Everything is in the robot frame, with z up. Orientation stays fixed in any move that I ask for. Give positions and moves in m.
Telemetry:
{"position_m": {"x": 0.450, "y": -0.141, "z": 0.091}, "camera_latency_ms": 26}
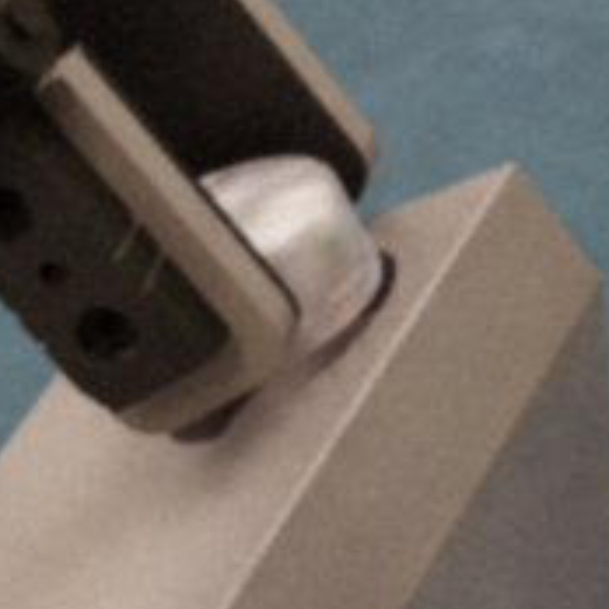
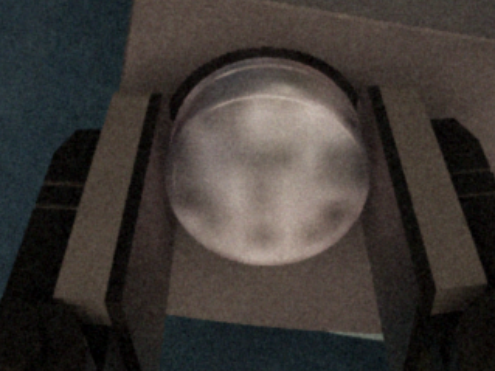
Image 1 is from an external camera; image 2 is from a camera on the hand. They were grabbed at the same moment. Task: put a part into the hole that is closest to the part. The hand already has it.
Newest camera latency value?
26 ms

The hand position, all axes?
{"x": 0.450, "y": -0.141, "z": 0.091}
